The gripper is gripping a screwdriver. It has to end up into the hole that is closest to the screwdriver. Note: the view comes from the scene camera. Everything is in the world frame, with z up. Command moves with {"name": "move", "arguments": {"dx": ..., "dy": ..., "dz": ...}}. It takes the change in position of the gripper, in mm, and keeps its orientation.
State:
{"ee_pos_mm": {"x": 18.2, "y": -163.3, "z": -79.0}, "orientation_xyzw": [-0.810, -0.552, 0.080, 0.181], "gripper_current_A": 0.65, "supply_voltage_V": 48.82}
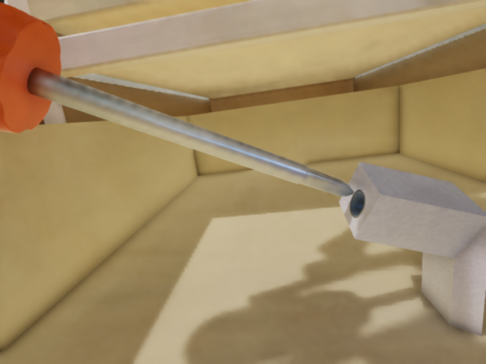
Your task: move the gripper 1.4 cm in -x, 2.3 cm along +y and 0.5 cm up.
{"name": "move", "arguments": {"dx": -14.0, "dy": 23.0, "dz": 5.0}}
